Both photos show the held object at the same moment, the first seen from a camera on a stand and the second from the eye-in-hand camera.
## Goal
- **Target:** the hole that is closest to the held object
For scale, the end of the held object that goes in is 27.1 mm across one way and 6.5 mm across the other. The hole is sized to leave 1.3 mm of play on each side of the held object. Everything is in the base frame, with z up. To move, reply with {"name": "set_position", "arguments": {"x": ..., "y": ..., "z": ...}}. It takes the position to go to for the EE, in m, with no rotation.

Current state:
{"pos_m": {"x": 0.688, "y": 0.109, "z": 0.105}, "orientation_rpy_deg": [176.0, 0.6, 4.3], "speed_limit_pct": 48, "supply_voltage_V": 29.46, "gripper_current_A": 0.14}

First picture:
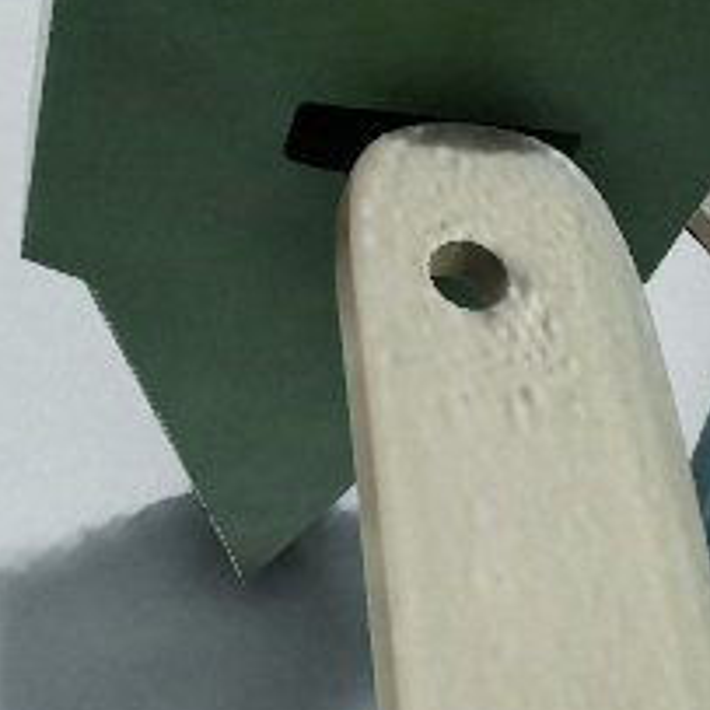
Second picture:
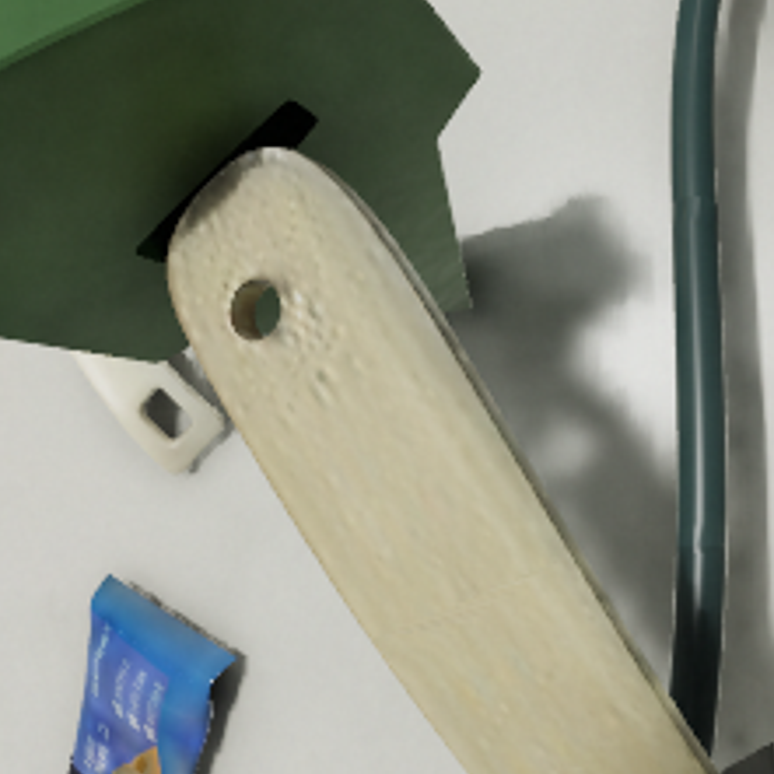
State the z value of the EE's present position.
0.105 m
